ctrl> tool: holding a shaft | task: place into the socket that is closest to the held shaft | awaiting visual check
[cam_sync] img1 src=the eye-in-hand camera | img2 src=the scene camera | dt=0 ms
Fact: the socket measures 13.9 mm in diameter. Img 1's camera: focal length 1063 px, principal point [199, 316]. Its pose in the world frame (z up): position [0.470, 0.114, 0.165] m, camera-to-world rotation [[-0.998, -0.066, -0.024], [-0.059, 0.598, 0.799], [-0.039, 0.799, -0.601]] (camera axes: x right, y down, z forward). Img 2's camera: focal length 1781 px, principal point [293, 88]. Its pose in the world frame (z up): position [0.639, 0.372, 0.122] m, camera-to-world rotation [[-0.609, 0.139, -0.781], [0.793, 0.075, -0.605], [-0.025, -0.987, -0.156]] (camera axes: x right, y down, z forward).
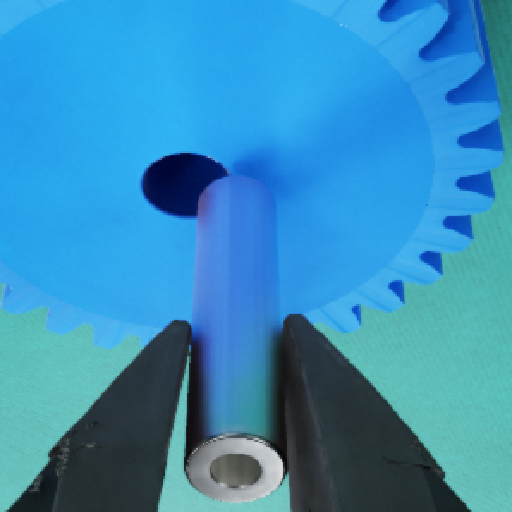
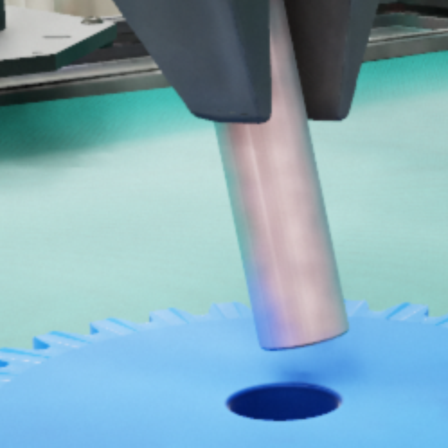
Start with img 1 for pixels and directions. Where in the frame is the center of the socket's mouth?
[187, 187]

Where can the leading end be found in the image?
[236, 207]

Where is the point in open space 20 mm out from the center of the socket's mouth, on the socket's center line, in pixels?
[181, 285]

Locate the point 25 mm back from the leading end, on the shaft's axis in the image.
[236, 312]

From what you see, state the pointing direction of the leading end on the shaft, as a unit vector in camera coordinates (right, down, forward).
[0.03, -0.65, 0.76]

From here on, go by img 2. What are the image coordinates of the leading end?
[305, 339]

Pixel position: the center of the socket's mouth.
[284, 400]

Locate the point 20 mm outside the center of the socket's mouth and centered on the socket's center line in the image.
[279, 247]

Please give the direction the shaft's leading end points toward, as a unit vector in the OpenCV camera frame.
[0.20, 0.98, 0.03]

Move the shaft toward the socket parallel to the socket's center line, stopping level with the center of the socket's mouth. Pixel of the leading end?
[306, 381]

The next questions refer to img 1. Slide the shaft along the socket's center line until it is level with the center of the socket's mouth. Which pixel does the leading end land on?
[237, 180]

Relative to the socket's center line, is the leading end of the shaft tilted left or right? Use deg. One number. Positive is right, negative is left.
0

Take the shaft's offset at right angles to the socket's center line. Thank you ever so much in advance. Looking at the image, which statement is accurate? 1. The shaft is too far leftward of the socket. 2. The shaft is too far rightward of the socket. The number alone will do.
2

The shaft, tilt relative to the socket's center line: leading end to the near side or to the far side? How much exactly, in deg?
far side, 12 deg

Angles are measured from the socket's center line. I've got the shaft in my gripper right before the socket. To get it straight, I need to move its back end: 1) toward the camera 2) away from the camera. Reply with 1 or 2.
2

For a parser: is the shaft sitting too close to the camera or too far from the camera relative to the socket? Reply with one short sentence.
It is too close to the camera.

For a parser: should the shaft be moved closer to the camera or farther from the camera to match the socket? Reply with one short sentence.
It should be moved farther from the camera.

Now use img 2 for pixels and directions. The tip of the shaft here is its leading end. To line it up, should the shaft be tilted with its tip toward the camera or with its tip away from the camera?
Tilt it 8° with its tip away from the camera.

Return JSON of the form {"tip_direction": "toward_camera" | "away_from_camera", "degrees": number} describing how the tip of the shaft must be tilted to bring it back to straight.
{"tip_direction": "away_from_camera", "degrees": 8}
